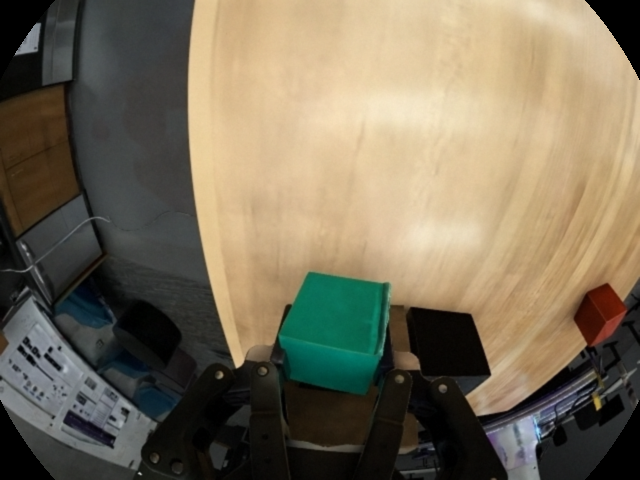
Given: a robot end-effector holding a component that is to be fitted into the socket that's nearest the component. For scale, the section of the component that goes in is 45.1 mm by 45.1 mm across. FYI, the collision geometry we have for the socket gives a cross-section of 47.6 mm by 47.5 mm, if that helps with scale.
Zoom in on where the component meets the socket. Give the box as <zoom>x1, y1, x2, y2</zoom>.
<zoom>220, 280, 420, 480</zoom>
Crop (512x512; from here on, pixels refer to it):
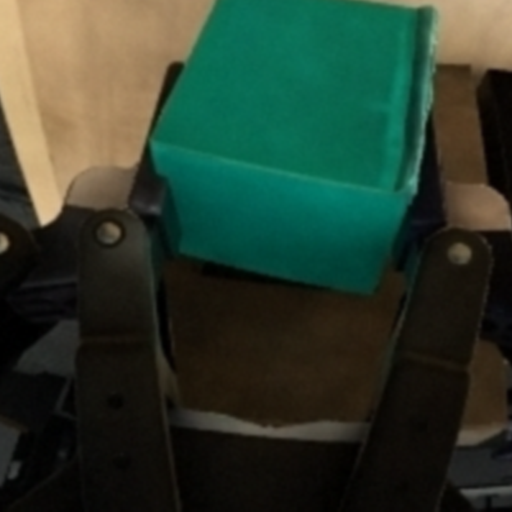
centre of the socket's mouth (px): (295, 206)
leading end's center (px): (297, 193)
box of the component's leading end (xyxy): [174, 103, 403, 297]
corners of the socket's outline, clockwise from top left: (220, 128), (382, 142), (381, 292), (190, 273)
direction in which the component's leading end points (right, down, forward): [0.00, 0.84, 0.54]
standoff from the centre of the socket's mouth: 0.0209 m
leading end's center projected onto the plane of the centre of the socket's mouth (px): (293, 232)
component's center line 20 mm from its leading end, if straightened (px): (303, 145)
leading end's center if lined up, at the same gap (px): (299, 164)
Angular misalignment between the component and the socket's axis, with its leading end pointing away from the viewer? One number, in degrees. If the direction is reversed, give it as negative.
0
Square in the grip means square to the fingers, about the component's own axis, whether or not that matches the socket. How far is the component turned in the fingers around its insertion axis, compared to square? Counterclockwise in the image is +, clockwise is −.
-10°
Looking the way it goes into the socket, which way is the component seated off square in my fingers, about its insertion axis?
Clockwise
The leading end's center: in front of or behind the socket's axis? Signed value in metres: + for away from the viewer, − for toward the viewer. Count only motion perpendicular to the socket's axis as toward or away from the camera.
-0.0082
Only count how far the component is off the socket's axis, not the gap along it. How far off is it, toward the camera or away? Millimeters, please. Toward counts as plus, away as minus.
+8.2 mm
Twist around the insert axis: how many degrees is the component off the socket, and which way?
8°, clockwise
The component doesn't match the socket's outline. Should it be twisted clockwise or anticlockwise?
anticlockwise
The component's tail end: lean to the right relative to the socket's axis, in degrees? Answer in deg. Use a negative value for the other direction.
-1
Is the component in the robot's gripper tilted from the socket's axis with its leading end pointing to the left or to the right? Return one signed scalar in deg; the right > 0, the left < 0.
1
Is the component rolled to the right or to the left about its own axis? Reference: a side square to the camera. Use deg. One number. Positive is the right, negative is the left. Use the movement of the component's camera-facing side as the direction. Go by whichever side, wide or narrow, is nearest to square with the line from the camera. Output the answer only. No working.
-8
